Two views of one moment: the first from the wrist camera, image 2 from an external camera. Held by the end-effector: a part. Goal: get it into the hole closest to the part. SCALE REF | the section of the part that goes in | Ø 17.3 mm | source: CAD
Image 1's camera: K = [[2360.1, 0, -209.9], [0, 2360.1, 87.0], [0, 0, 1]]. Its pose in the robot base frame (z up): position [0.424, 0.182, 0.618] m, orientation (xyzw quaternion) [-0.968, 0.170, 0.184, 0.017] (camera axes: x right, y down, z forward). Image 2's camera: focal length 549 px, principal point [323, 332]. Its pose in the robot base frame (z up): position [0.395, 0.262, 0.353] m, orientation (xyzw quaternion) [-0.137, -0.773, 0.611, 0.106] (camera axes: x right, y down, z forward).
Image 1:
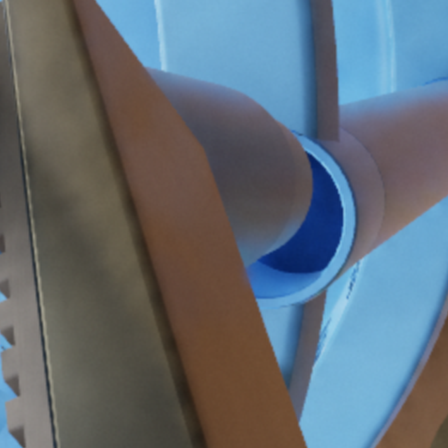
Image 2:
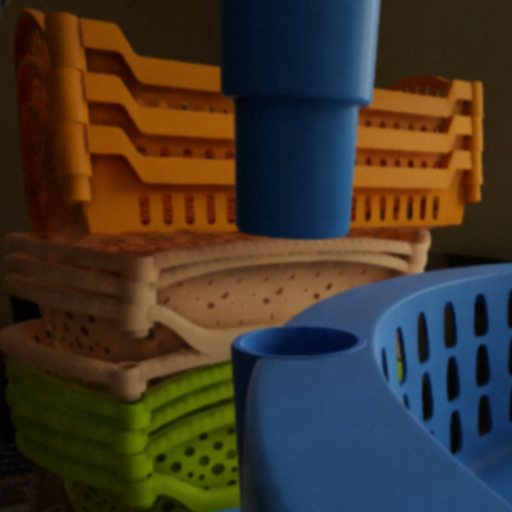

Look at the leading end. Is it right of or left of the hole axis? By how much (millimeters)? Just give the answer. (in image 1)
0.5 mm right
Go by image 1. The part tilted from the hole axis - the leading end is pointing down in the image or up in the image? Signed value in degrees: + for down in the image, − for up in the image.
5
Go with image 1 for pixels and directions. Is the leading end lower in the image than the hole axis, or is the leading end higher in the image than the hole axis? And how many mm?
5.3 mm higher
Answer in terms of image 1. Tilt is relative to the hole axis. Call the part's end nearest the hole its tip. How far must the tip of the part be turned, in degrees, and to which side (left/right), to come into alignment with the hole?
3 degrees, left
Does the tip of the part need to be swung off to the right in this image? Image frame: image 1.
No.
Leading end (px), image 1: [239, 184]
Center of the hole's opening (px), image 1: [262, 217]
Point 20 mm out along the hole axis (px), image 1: [231, 231]
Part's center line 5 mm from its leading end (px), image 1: [228, 183]
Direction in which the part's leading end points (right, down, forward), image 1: [0.41, 0.06, 0.91]
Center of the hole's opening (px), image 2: [299, 339]
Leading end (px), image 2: [292, 230]
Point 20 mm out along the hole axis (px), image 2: [297, 218]
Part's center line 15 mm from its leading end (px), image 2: [296, 125]
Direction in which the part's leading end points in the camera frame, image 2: [-0.05, 0.95, 0.31]
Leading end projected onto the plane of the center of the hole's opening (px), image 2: [294, 347]
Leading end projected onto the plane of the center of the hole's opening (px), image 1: [266, 174]
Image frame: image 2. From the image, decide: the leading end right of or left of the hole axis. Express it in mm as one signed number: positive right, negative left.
-0.8
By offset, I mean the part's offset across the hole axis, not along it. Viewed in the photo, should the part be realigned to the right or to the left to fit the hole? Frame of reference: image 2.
Right
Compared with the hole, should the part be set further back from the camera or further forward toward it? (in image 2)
Further back
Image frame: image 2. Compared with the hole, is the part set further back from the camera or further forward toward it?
Further forward
